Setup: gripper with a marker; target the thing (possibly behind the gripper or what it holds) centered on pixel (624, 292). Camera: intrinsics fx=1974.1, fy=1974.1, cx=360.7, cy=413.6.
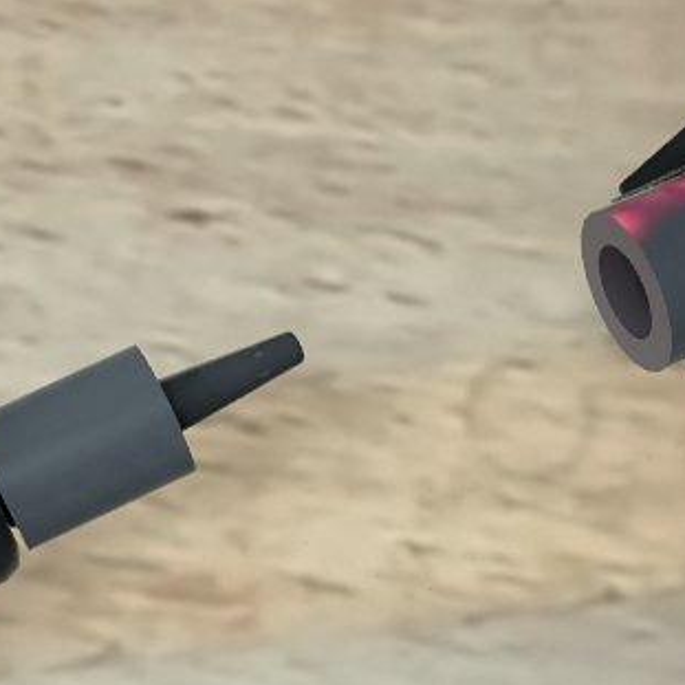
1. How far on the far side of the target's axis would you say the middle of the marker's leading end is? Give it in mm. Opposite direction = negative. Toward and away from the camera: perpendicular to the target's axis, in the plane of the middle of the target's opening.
-2.3
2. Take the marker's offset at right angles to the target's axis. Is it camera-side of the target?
Yes.
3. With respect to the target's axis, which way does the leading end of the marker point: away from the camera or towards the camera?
towards
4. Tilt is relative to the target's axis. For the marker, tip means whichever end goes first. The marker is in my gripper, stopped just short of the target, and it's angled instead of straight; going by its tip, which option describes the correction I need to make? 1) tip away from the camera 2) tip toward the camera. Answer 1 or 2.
1
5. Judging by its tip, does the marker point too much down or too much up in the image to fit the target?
up
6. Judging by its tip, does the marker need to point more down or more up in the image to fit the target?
down
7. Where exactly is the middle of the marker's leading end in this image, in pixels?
(298, 345)
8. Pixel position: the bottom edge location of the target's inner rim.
(644, 339)
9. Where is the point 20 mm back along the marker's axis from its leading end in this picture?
(81, 447)
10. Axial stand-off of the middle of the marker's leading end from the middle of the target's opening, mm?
29.7 mm
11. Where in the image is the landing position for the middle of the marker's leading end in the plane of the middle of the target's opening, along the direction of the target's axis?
(604, 218)
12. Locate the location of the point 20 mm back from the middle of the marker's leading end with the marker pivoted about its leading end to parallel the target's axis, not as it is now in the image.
(77, 436)
